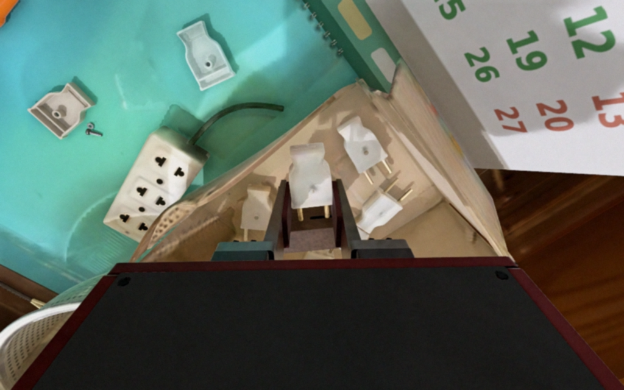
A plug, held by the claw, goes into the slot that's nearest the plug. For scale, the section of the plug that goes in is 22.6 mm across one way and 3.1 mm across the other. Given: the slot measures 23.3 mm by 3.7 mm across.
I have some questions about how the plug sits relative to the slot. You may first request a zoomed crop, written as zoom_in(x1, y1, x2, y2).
zoom_in(250, 130, 380, 260)
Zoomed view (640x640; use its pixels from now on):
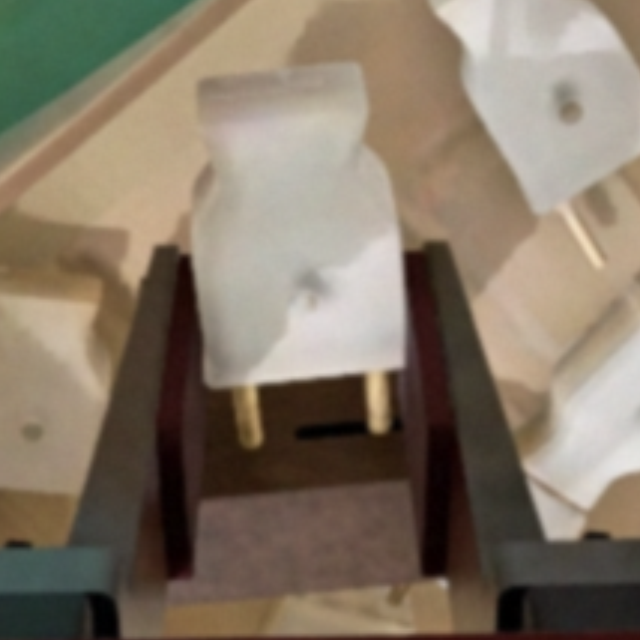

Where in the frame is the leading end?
(315, 434)

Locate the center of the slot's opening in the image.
(369, 426)

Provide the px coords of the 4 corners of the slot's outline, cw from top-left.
(292, 427), (443, 412), (446, 425), (293, 440)

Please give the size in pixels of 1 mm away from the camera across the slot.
3.5

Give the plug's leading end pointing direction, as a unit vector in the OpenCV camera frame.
[0.08, 0.74, 0.66]

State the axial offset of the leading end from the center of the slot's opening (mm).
1.7

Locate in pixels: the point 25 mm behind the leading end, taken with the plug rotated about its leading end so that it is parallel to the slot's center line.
(301, 286)

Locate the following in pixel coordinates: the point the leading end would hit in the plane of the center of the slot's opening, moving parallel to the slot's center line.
(316, 444)

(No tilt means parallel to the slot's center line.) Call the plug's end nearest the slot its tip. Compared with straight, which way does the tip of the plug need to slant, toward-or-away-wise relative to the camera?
Toward the camera

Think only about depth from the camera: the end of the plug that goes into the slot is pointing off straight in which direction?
Away from the camera

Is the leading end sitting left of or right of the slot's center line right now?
Left

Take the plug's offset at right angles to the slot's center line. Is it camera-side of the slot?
Yes.
